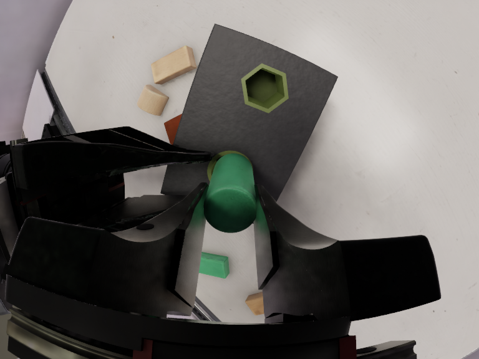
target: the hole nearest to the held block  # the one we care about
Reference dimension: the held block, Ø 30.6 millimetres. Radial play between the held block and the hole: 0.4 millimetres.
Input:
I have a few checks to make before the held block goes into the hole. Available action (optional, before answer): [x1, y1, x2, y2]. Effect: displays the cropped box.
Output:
[160, 110, 280, 230]
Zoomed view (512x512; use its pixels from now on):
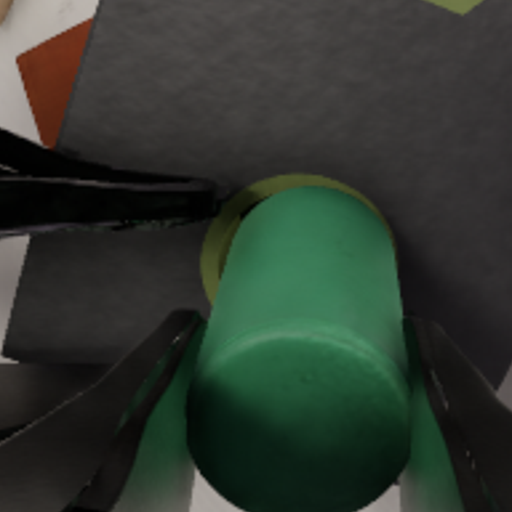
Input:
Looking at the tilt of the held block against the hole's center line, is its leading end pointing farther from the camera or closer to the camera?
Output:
farther
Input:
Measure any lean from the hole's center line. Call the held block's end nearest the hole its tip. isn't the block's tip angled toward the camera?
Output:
no
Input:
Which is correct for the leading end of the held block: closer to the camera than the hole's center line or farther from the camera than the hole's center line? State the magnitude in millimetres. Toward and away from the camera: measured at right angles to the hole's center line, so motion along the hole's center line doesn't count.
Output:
3.7 mm closer
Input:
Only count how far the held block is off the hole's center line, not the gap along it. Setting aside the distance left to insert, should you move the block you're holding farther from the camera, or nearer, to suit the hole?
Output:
Farther
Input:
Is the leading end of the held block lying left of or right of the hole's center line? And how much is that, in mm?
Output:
2.3 mm right
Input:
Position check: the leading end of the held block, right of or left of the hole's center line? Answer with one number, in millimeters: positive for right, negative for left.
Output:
2.3
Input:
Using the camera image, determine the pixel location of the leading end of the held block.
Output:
(311, 263)
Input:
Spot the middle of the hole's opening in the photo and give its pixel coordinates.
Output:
(299, 268)
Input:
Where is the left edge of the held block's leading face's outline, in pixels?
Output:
(228, 256)
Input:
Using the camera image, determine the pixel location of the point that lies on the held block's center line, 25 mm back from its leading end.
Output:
(307, 317)
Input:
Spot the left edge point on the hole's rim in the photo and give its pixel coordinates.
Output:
(216, 261)
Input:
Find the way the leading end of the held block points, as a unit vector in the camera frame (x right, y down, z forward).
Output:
[0.00, -0.38, 0.92]
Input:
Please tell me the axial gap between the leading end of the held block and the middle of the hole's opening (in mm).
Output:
5.4
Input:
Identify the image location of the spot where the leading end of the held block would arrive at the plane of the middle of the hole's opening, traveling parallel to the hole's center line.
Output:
(312, 251)
